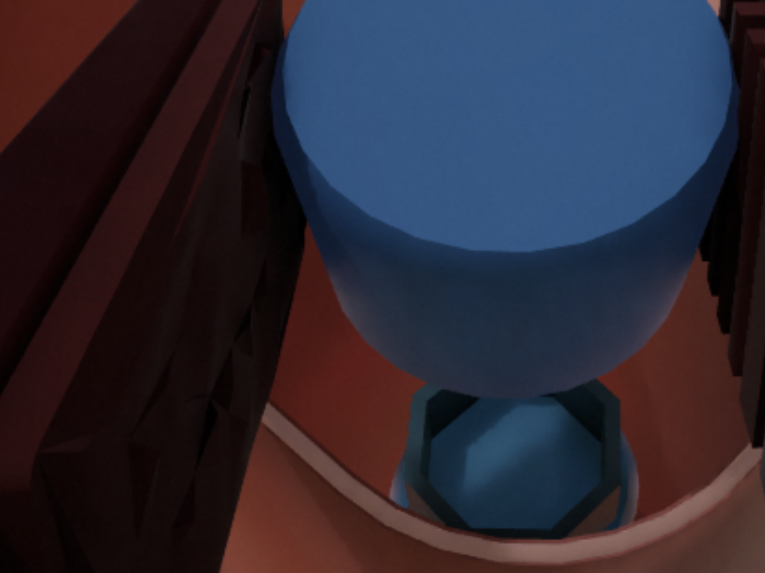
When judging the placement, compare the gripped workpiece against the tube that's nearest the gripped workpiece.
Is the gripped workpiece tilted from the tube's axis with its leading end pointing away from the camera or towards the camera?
away

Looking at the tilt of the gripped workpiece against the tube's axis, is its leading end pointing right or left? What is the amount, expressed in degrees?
left, 1°

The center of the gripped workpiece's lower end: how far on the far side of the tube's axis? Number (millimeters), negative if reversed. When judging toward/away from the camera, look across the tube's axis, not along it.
2

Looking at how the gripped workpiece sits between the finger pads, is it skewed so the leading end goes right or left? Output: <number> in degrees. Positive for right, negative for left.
0
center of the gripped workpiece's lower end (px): [509, 241]
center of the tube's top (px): [514, 437]
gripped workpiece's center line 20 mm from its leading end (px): [509, 69]
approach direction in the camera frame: [-0.03, 0.64, 0.77]
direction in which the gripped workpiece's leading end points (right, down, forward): [-0.05, 0.59, 0.81]
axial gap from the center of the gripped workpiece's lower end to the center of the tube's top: 29 mm
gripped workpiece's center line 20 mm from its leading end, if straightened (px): [504, 51]
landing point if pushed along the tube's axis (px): [513, 419]
